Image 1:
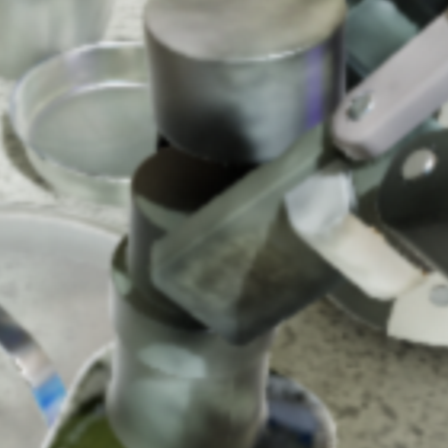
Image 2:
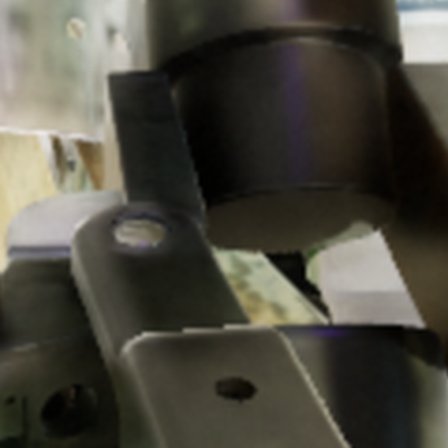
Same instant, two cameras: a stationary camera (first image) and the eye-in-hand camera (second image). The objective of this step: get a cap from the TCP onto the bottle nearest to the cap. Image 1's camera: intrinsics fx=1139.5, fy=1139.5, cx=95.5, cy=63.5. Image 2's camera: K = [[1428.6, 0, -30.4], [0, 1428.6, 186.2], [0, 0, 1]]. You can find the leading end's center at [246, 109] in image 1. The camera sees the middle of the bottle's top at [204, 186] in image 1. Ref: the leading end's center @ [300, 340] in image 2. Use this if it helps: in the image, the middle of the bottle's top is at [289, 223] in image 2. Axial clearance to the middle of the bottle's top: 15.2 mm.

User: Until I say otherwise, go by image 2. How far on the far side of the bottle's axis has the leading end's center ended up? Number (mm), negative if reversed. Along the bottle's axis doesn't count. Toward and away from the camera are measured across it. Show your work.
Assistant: Image 2: leading end at [300, 340], bottle at [289, 223]
Image 1: leading end at [246, 109], bottle at [204, 186]
Let g be the gap along the axis, d the offset away from image 2's camera, and s the offset to the right in image 2
s ≈ 0.0 mm
In image 2 it looks 12.8 mm out along the axis: 0.95 g + 0.3 d = 12.8
In image 1 it looks 5.6 mm across the axis (right is positive): -0.97 d + 0.25 s = 5.6
Solving: g = 15.3 mm, d = -5.8 mm
Answer: -5.8
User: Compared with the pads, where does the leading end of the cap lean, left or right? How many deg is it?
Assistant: Can't tell exactly from this view: somewhere between 22° left and 18° right. I'd look again from closer, or from another side.
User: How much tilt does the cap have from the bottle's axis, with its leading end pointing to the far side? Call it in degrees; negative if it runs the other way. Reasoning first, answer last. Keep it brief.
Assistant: If it were straight, the cap would be seen about 77° from end-on
It's seen about 83° from end-on
Its back end leans 83 - 77 = 6° to the far side, so its leading end points to the near side
Answer: -6
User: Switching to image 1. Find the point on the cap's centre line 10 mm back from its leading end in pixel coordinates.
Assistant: [244, 56]
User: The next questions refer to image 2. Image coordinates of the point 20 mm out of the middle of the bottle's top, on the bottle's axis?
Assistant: [306, 393]
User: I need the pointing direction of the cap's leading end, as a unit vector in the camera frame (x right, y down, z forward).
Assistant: [-0.01, -0.97, 0.23]
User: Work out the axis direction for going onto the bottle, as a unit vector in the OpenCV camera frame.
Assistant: [-0.02, -0.94, 0.34]
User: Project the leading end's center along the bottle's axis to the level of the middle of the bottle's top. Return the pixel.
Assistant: [287, 207]
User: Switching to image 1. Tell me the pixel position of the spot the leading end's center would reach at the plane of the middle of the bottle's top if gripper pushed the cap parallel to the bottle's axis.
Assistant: [239, 184]
